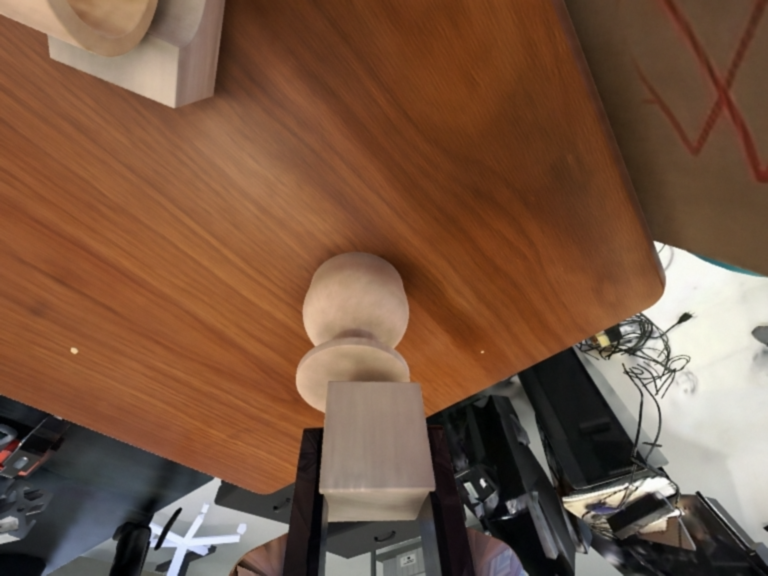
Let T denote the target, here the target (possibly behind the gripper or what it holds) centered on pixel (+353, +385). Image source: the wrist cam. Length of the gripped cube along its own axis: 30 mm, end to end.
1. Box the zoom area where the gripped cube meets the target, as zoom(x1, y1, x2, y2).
zoom(240, 290, 500, 550)
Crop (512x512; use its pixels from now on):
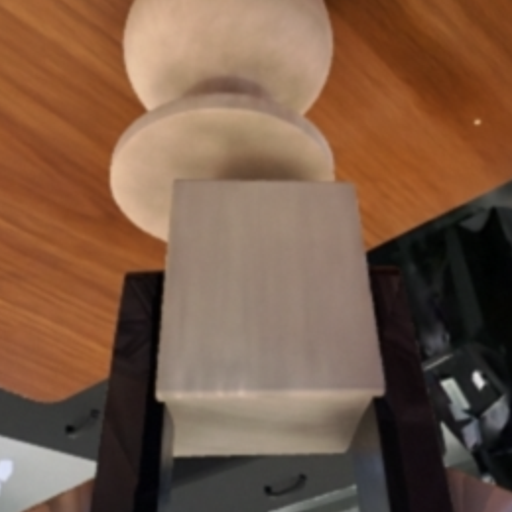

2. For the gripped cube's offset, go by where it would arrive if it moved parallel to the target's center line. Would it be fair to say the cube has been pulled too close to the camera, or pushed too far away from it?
pulled

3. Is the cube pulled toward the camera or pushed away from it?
pulled

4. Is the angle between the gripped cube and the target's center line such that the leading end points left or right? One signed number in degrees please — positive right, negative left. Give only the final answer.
0

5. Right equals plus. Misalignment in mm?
6.1 mm

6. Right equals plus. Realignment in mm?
-6.1 mm

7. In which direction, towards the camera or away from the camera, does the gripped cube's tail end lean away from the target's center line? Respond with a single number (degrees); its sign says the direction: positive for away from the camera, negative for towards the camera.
7

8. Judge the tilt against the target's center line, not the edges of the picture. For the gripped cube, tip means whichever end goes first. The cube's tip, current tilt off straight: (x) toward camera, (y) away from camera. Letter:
x

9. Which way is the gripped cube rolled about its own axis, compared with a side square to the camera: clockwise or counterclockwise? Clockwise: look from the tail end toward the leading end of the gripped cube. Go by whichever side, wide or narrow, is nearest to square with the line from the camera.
clockwise

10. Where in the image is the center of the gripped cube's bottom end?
(257, 224)

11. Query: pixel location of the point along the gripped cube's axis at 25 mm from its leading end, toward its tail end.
(259, 390)

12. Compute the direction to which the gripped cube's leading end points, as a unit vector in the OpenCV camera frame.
[-0.04, -0.68, 0.73]

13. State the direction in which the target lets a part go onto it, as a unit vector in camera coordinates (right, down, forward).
[-0.04, -0.58, 0.81]

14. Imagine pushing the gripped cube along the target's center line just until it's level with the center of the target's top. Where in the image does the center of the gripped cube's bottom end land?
(257, 178)
